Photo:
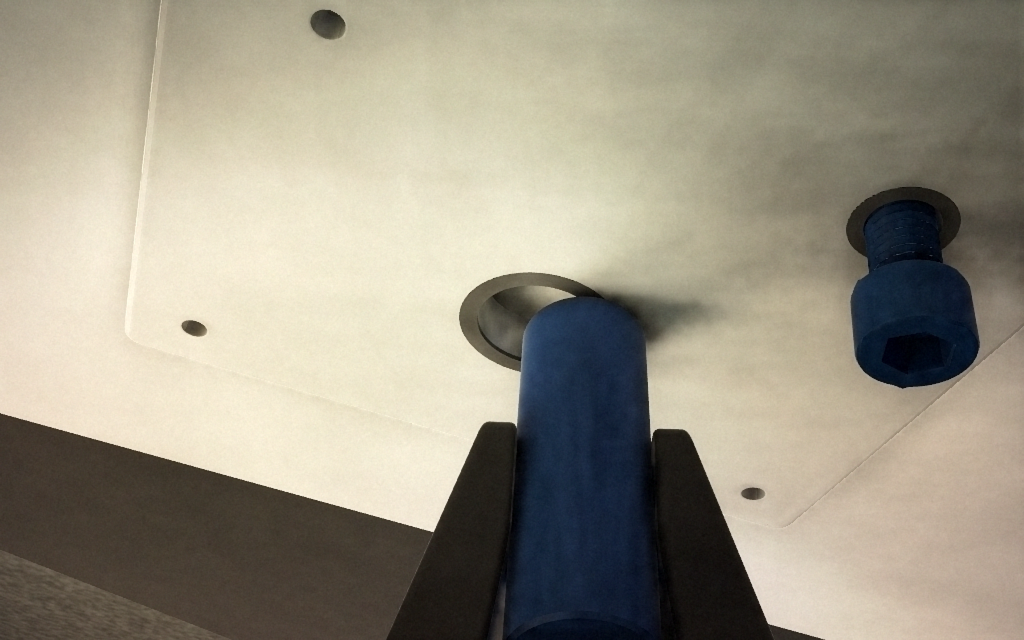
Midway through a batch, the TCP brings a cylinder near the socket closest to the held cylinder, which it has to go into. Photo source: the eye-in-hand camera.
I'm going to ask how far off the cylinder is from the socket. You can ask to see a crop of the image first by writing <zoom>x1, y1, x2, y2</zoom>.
<zoom>250, 50, 840, 640</zoom>
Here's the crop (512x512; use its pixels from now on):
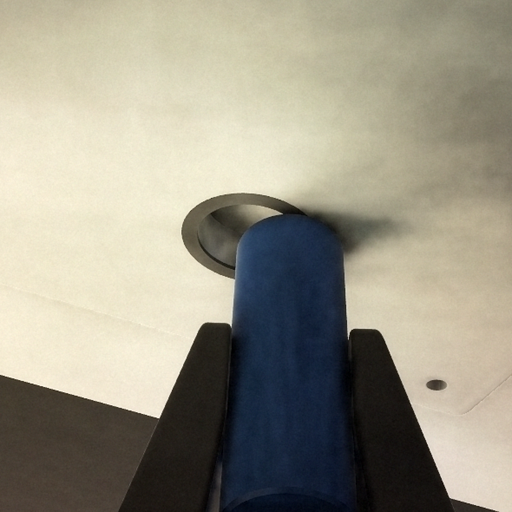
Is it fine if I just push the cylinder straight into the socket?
No. Swing the cylinder's rear end 3 deg left and 10 deg farther from the camera, pivoting on its leading end. Move the cylinder 6 mm left and 1 mm farther from the camera. Then slide it straight in.
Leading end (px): [289, 252]
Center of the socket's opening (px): [250, 240]
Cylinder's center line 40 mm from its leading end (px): [288, 467]
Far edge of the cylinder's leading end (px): [285, 290]
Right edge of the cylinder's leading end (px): [342, 257]
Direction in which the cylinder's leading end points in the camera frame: [0.05, -0.65, 0.76]
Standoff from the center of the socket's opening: 3 mm
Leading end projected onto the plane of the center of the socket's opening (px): [291, 239]
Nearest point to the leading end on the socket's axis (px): [249, 253]
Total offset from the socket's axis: 6 mm
